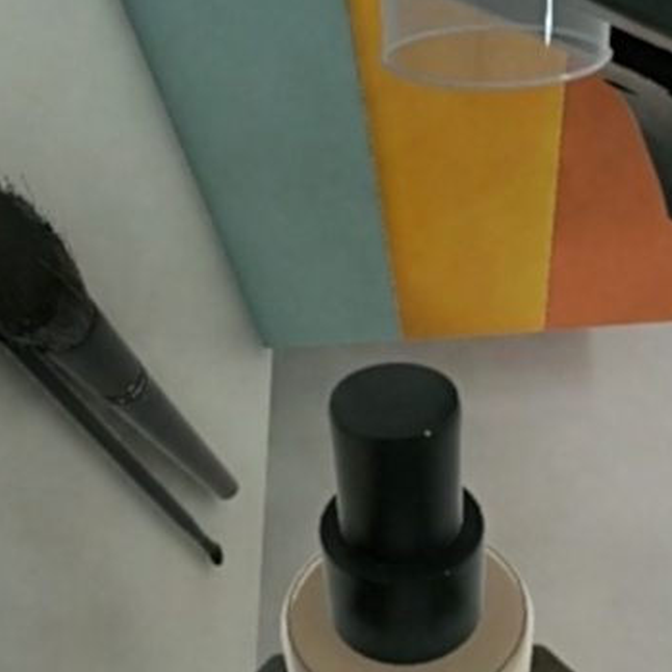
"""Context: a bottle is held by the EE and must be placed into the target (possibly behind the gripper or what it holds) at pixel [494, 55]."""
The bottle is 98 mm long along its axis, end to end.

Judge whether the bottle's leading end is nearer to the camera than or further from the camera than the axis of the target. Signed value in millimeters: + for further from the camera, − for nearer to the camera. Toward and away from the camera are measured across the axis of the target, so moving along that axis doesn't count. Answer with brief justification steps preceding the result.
Leading end at (393, 394), target at (494, 55)
Gap along the axis ≈ 34.1 mm
Pushed straight in, it lands at (374, 84)
Its miss has a component of 24.7 px nearer to the camera
Scale that way ≈ 2.87 px/mm
Offset = 24.7 / 2.87 = 8.6 mm
Answer: -8.6
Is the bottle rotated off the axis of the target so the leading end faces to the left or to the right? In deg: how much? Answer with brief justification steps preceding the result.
Leading end at (393, 394)
50 mm back along its center line: (409, 656)
If it were straight, that would be at (410, 663)
The difference has a component of 1.3 px to the left
At about 6.42 px/mm, that's 1.3 / 6.42 = 0.2 mm
Its rear end leans asin(0.2 / 50) = 0° that way
Answer: 0°
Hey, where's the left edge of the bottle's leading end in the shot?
(324, 396)
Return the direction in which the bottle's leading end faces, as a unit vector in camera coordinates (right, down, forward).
[-0.03, -0.74, -0.67]
